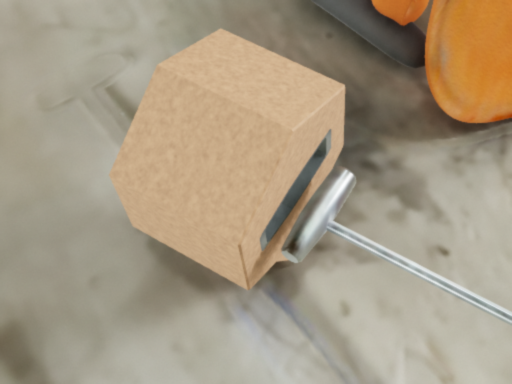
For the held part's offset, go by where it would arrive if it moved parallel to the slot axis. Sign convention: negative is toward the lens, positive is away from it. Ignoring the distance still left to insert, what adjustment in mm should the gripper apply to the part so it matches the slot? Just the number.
-3.0
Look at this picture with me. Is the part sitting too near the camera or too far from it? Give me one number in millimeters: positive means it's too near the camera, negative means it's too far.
-3.0 mm
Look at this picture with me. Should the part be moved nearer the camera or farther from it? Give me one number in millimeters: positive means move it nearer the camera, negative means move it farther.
+3.0 mm
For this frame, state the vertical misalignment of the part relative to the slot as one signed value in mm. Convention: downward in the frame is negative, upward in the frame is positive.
-4.1 mm
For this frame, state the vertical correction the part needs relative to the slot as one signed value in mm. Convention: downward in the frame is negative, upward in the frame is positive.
+4.1 mm
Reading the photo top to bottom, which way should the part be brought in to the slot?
Toward the top
